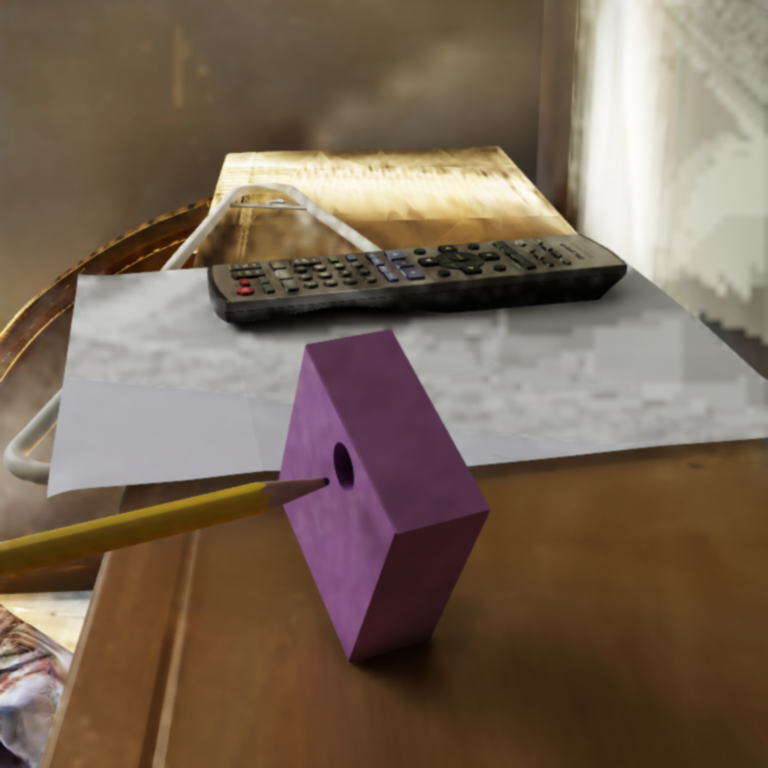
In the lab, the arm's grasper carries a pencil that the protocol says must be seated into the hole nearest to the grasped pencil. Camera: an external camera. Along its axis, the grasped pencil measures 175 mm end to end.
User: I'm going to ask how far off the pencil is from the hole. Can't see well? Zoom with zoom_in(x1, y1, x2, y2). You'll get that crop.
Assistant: zoom_in(210, 380, 390, 560)
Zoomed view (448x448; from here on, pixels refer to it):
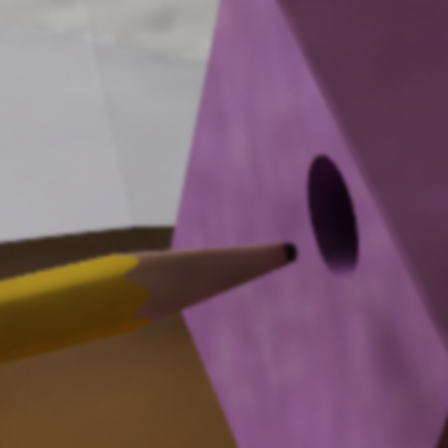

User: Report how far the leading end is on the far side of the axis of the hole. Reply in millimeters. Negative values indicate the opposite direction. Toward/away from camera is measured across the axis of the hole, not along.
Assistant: 1.0

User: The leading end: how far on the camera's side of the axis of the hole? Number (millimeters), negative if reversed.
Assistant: -1.0

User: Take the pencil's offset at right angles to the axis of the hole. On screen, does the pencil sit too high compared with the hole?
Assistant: No

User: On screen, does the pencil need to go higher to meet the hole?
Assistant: Yes

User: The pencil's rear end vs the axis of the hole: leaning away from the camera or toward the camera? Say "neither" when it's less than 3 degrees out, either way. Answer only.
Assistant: neither

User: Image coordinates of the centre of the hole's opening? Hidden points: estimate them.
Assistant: [332, 218]

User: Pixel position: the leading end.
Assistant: [297, 250]

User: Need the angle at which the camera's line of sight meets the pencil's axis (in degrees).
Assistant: 72 degrees

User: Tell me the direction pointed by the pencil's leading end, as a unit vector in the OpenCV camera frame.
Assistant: [0.91, -0.19, 0.37]

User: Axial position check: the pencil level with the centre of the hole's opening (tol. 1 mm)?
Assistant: no

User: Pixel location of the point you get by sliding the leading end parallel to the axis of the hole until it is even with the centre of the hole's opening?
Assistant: [334, 242]
